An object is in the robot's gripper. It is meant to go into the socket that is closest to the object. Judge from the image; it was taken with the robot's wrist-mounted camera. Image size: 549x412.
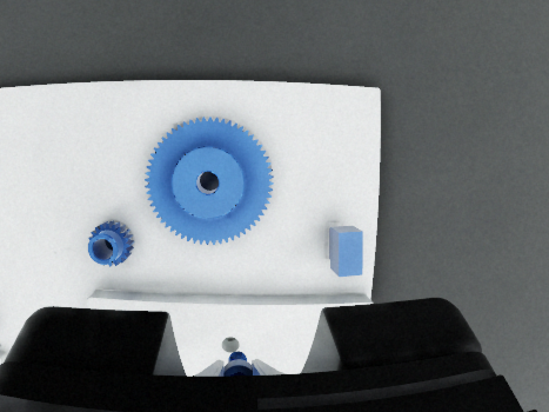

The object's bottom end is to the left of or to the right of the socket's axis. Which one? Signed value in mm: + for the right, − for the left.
+3
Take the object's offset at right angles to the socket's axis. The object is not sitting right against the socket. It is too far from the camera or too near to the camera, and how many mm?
Too near to the camera, by 5 mm.
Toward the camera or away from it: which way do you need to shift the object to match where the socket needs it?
Away
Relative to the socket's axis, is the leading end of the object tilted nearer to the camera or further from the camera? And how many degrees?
11 deg further
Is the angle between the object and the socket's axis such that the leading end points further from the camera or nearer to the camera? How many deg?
11 deg further
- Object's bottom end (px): [237, 359]
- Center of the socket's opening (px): [230, 345]
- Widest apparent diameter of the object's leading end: 19 px
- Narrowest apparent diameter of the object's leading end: 17 px
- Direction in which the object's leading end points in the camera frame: [0.01, 0.12, 0.99]
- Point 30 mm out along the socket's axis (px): [230, 373]
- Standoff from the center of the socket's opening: 27 mm
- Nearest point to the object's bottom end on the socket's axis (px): [230, 369]
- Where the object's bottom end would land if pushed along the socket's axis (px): [236, 335]
